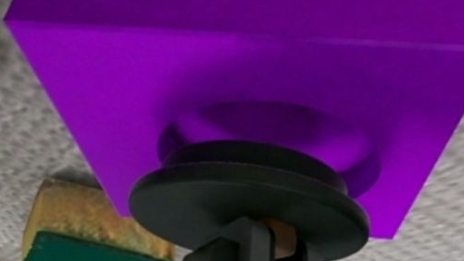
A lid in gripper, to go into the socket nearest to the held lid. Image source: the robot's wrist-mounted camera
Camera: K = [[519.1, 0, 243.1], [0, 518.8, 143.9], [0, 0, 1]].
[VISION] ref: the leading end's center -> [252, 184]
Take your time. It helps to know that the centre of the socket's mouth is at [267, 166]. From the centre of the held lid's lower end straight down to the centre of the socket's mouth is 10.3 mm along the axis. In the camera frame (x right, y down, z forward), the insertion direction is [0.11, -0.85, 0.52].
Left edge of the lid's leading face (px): [161, 172]
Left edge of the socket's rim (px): [157, 155]
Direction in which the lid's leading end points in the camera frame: [0.13, -0.88, 0.46]
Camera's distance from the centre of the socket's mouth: 14.6 cm
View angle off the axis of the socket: 61°
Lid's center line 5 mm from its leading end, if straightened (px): [250, 202]
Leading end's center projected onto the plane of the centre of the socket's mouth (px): [256, 150]
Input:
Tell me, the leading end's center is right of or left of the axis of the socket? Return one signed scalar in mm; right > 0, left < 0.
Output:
-3.5
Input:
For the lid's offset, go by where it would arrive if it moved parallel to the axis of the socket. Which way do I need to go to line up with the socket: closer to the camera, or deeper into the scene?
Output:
Deeper into the scene.
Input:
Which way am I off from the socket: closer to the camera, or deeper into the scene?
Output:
Closer to the camera.
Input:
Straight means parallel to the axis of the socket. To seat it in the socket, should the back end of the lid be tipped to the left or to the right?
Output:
right
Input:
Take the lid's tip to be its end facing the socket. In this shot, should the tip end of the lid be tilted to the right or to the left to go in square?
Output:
It should be tilted to the left.
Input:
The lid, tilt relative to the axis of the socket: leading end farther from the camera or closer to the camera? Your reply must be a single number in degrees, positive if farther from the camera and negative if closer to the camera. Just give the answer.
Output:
-3
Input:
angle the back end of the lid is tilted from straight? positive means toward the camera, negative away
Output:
-3°
